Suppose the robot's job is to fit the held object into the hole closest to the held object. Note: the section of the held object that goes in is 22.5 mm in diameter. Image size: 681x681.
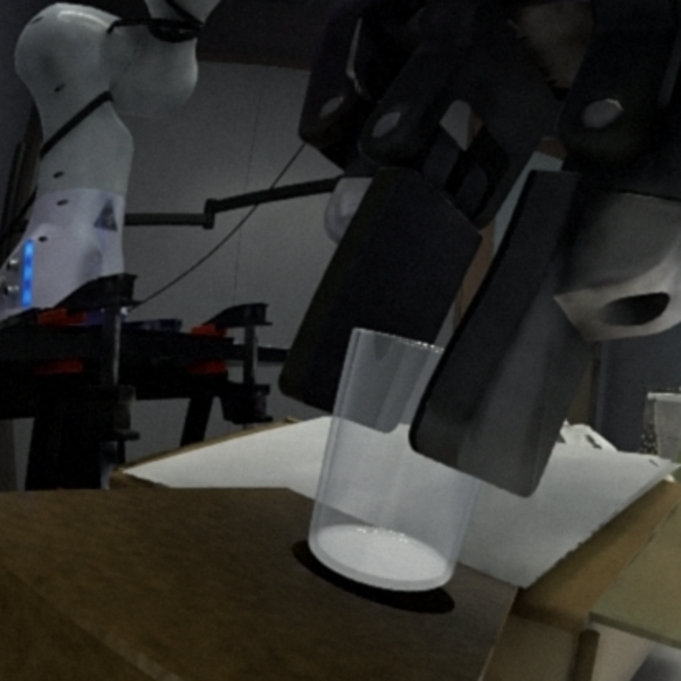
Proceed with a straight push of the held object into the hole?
Not yet. Swing the held object's back end 6 degrees to the right and 8 degrees further from the camera, pivoting on its leading end. Then guide it straight in.
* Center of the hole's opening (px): (374, 574)
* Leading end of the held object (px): (380, 558)
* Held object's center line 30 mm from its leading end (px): (433, 356)
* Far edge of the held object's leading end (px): (387, 535)
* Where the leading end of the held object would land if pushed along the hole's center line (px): (374, 573)
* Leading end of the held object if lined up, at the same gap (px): (379, 558)
